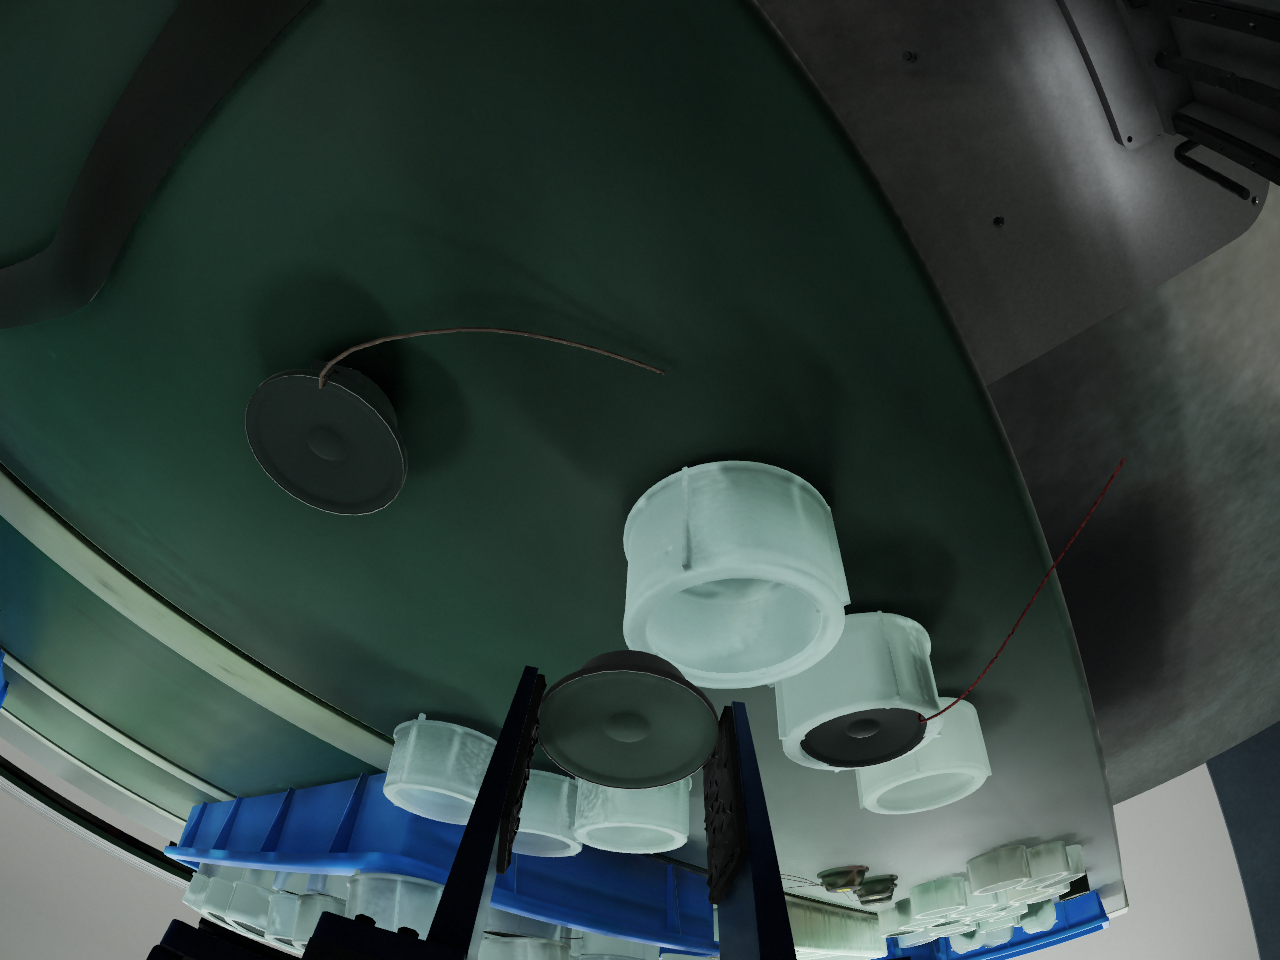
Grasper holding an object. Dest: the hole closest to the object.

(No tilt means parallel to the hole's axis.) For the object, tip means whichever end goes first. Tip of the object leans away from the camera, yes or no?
Yes
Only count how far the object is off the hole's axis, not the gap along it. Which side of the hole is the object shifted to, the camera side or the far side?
The far side, 20 mm.
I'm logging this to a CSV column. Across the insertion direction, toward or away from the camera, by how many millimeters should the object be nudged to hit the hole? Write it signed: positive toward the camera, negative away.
20
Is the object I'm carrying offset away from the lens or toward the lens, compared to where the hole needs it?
It's offset away from the lens.
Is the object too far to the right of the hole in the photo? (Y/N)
N
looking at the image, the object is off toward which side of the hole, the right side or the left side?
the left side
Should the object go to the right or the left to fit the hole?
It should go to the right.
